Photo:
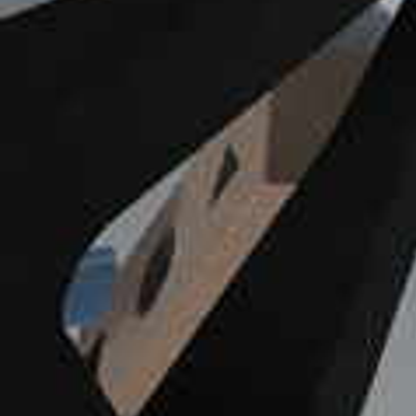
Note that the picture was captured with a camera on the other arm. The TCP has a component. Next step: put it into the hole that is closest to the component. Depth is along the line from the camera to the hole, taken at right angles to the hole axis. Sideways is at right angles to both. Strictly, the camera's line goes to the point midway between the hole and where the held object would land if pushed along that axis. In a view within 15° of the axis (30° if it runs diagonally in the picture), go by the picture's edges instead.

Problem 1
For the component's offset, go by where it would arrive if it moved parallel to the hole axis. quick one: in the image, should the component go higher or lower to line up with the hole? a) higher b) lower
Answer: a
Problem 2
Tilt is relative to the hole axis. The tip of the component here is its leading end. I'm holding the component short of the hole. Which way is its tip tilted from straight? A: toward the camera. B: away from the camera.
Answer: B
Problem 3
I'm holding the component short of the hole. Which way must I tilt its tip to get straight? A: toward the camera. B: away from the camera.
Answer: A
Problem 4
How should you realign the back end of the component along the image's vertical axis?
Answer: Tilt it up
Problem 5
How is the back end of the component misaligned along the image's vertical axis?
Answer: Tilted down
